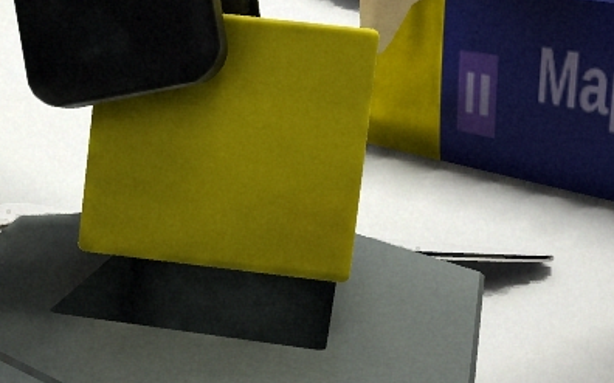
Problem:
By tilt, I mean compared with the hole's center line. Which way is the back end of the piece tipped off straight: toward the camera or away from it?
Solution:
The back end is tipped away from the camera.
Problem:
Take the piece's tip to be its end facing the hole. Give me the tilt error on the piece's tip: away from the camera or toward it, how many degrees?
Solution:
Toward the camera, 12°
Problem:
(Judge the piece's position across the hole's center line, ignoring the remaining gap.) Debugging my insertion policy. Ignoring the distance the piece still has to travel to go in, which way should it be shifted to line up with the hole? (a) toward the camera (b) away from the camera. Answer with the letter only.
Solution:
a
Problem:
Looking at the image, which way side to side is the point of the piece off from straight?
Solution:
Left
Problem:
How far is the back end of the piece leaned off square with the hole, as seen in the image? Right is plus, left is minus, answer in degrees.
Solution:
3°
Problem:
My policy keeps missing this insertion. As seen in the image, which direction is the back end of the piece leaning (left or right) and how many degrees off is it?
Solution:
Right, 3 degrees
